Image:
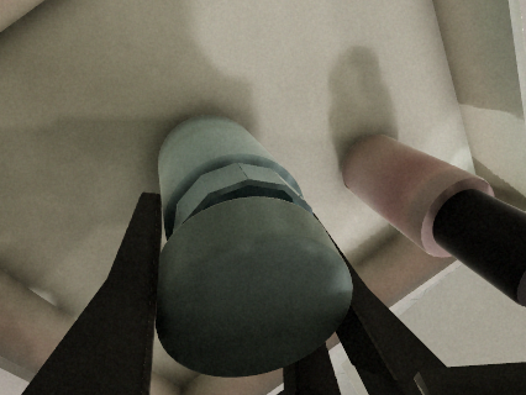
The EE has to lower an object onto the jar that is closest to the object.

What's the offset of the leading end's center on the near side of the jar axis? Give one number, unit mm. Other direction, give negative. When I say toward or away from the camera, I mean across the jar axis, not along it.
-2.1

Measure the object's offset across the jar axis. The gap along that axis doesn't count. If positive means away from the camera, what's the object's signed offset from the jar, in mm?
+2.1 mm

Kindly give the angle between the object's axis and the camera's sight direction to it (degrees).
42°

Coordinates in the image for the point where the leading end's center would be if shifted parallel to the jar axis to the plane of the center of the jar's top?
(243, 260)

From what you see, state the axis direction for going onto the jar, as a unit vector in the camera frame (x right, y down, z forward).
[-0.33, -0.48, 0.81]

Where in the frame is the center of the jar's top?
(251, 248)

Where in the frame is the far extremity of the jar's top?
(273, 298)

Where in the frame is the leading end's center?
(247, 270)

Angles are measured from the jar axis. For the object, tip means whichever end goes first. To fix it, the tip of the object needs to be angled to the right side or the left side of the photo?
It needs to be angled to the left side.

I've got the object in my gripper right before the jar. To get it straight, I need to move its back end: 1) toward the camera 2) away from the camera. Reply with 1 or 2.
1

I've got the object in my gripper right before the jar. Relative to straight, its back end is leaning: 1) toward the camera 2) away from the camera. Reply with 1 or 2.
2

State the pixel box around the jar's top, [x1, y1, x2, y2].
[176, 180, 318, 306]

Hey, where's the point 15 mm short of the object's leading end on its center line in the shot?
(261, 316)
